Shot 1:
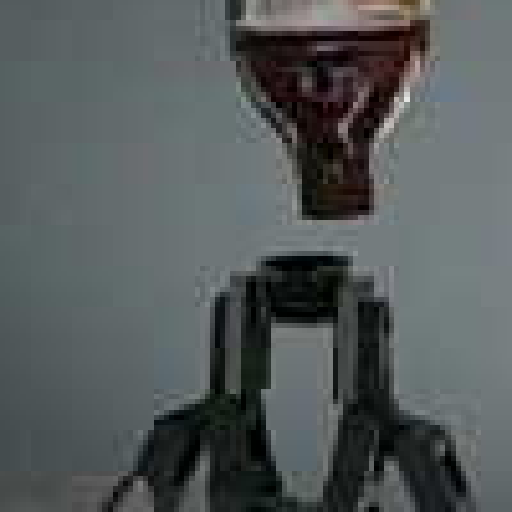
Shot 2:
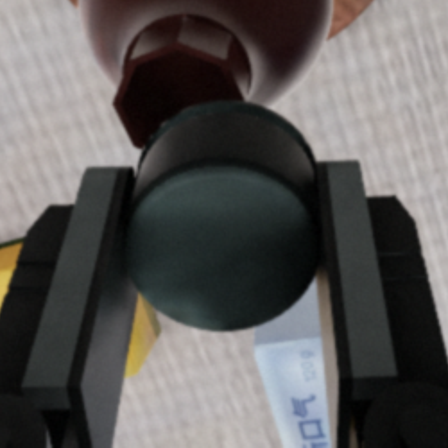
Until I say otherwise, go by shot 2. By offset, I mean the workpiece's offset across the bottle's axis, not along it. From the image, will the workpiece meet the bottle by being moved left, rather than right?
Yes

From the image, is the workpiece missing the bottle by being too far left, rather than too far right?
No

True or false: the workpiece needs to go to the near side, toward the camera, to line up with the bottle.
True

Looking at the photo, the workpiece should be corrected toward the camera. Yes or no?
Yes

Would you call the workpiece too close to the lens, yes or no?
No
